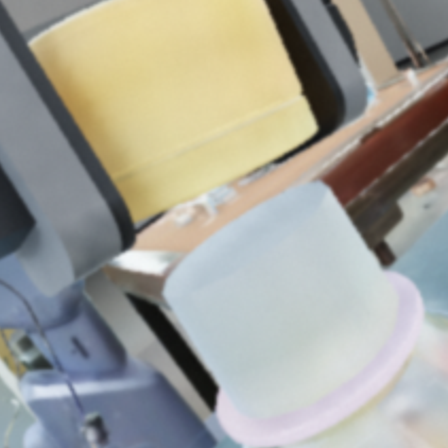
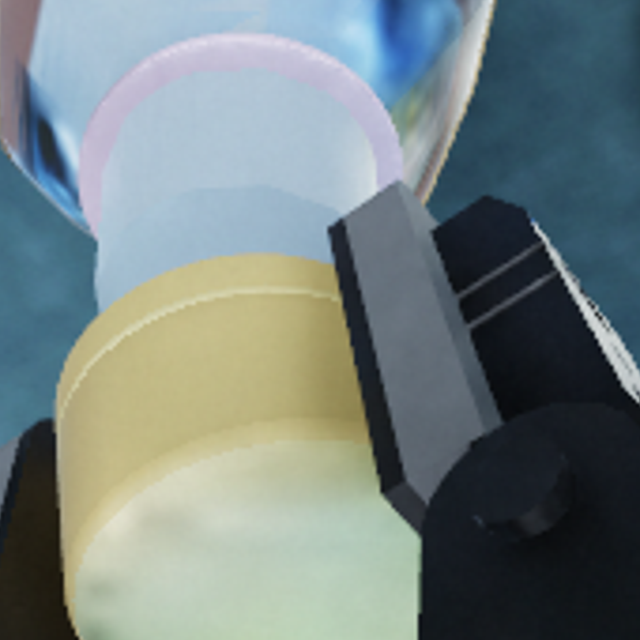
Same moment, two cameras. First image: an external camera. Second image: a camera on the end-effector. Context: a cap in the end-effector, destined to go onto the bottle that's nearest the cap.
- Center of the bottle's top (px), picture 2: (240, 306)
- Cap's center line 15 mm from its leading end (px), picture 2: (267, 533)
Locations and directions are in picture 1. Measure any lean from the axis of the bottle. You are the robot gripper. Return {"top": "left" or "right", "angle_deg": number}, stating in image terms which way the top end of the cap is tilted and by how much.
{"top": "right", "angle_deg": 8}
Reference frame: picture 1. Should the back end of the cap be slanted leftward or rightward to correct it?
It should be slanted leftward.
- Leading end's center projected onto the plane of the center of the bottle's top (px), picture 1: (246, 239)
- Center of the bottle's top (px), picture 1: (245, 234)
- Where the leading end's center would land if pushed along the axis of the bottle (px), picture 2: (242, 328)
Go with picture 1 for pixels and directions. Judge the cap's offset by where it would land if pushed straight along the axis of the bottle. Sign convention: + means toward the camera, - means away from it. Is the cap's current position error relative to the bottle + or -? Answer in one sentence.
The error is +.
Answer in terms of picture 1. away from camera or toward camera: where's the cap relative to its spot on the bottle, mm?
toward camera, 2.7 mm
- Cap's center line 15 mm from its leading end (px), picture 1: (154, 70)
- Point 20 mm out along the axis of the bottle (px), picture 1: (163, 111)
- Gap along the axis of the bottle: 9.9 mm
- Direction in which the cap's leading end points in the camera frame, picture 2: [-0.10, -0.59, 0.80]
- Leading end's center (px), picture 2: (241, 402)
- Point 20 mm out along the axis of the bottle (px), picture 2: (238, 467)
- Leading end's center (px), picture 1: (205, 178)
